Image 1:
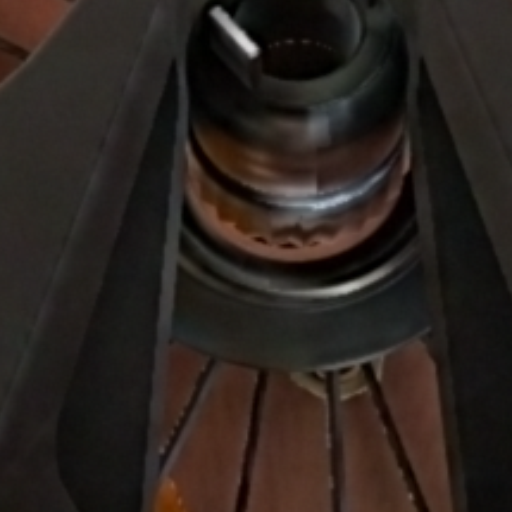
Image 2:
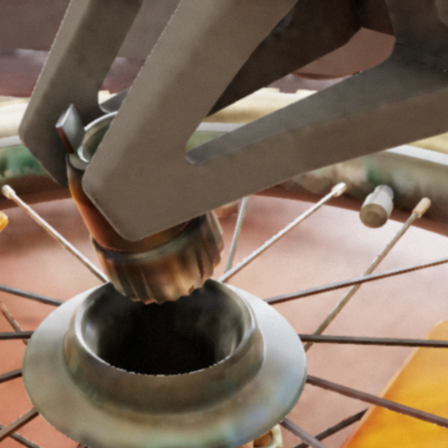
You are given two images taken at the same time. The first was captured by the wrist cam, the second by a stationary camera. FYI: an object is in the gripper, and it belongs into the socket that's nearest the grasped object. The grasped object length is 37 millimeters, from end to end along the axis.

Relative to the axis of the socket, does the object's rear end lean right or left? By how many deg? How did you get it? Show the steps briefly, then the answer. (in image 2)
Lower end at [168, 262]
30 mm back along its center line: [114, 143]
If it were straight, that would be at [167, 116]
The difference has a component of 52.3 px left
At about 5.85 px/mm, that's 52.3 / 5.85 = 8.9 mm
Its rear end leans asin(8.9 / 30) = 17° that way, so its lower end points right
Answer: Left, 17°
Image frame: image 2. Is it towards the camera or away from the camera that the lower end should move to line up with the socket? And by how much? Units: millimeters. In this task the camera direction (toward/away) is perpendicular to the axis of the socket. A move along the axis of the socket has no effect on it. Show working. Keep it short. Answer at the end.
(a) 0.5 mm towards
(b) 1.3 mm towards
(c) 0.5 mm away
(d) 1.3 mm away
Lower end at [168, 262], socket at [162, 318]
Gap along the axis ≈ 12.5 mm
Pushed straight in, it lands at [169, 314]
Its miss has a component of 3.7 px away from the camera
Scale that way ≈ 2.89 px/mm
Offset = 3.7 / 2.89 = 1.3 mm
Answer: b
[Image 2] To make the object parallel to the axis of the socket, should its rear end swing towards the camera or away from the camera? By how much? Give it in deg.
Away, 13°
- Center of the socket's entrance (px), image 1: [294, 152]
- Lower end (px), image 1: [298, 161]
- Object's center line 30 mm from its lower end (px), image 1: [295, 30]
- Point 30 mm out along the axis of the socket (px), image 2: [160, 185]
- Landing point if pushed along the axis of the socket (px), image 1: [297, 166]
